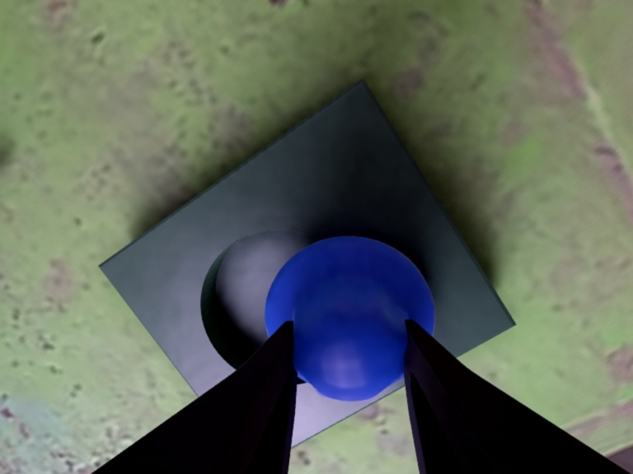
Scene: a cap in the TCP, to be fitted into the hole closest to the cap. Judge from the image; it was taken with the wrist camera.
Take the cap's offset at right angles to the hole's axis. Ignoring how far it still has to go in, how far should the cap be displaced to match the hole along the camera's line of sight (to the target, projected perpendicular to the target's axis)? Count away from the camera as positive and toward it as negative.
+6.0 mm
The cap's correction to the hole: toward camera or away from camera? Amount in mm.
Away from camera, 6.0 mm.
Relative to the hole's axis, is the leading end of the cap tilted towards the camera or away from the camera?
Towards
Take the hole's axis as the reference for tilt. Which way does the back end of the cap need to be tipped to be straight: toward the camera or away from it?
The back end needs to be tipped toward the camera.
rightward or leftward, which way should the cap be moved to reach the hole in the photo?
leftward
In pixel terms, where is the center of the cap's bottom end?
(348, 316)
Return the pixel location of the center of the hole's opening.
(281, 310)
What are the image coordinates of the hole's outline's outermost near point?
(295, 230)
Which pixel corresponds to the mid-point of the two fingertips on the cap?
(349, 336)
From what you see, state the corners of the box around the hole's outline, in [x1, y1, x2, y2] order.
[200, 229, 363, 385]
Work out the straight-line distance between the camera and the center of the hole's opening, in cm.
13.9 cm
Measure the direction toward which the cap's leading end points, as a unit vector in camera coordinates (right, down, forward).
[0.08, -0.25, 0.96]
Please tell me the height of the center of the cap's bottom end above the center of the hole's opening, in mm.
8.4
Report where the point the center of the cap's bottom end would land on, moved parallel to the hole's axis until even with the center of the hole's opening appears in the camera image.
(348, 307)
